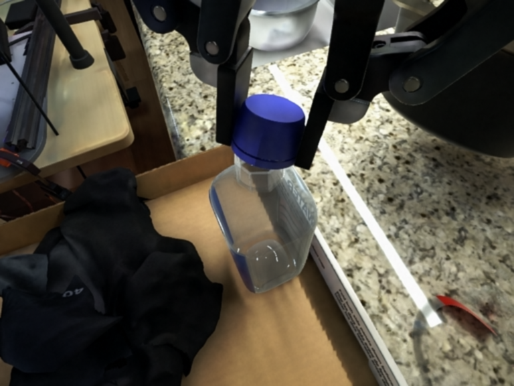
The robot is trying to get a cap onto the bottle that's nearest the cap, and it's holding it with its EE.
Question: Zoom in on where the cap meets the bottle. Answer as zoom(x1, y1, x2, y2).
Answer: zoom(230, 100, 360, 230)
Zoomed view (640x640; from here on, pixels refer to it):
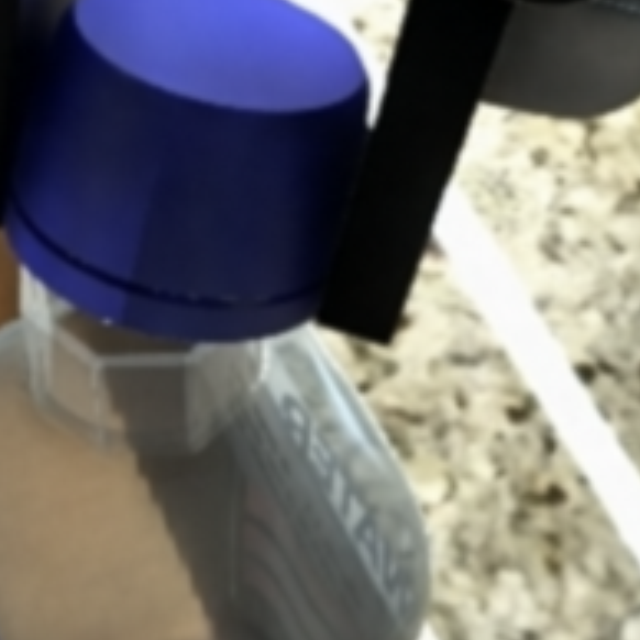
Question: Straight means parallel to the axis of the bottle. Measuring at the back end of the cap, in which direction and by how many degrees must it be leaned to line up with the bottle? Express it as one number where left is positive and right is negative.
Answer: +13.9°
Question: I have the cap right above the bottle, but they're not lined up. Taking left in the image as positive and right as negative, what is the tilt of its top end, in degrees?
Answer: -13.9°
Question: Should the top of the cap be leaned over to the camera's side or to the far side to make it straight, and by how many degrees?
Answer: To the camera's side, 18.2 degrees.
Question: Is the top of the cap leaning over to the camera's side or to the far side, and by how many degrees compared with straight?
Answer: To the far side, 18.2 degrees.
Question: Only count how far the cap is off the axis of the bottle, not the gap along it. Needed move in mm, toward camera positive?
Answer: -4.9 mm
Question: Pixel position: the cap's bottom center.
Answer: [170, 248]
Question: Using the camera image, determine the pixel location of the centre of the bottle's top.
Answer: [141, 265]
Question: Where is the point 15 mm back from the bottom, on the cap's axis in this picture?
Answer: [205, 105]
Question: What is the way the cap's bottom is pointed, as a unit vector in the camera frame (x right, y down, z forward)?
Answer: [-0.19, 0.74, 0.65]
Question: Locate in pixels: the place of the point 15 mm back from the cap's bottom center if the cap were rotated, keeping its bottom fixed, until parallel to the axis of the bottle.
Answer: [166, 137]
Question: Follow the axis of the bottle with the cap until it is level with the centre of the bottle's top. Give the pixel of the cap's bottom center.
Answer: [172, 303]
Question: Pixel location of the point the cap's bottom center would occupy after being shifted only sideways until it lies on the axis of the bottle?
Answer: [137, 209]
